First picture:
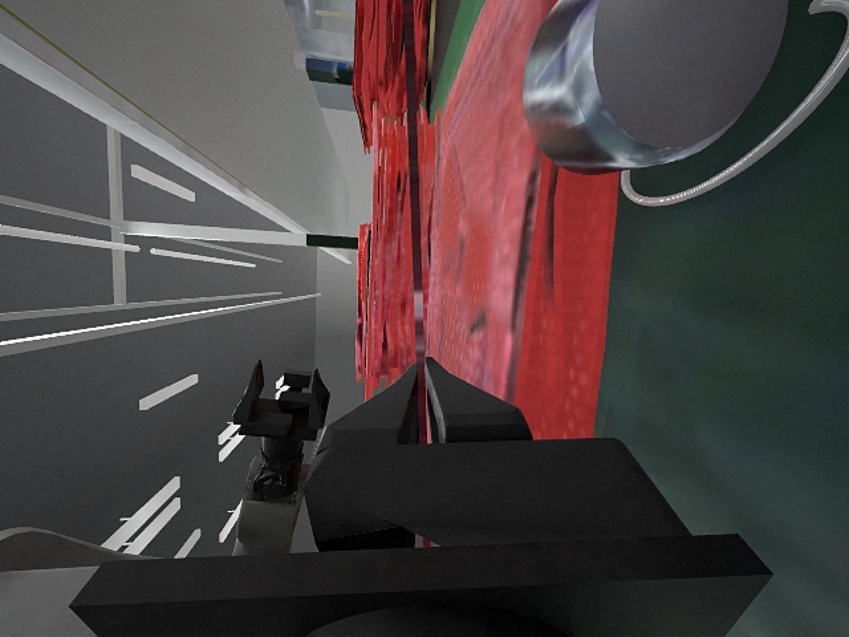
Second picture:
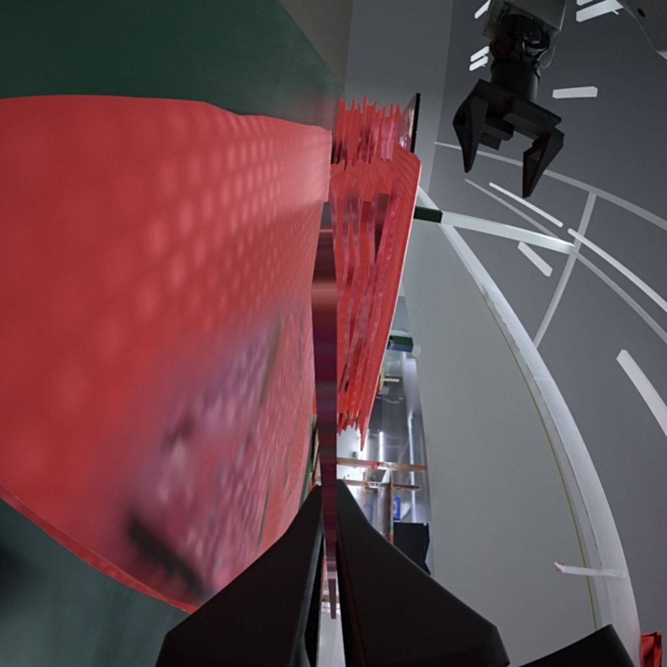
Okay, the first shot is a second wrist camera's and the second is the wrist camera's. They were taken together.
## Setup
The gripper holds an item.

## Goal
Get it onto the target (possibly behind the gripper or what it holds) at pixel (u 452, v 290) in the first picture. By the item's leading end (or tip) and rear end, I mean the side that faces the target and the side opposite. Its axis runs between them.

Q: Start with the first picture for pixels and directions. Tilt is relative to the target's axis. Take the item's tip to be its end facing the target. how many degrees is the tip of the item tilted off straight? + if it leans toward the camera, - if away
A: +7°
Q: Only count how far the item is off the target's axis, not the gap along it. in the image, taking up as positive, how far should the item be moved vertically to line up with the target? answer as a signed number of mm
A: -8.8 mm
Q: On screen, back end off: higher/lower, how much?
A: Lower, 5°
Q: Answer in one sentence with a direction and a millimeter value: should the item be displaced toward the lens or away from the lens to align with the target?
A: It should be displaced 2.4 mm toward the lens.
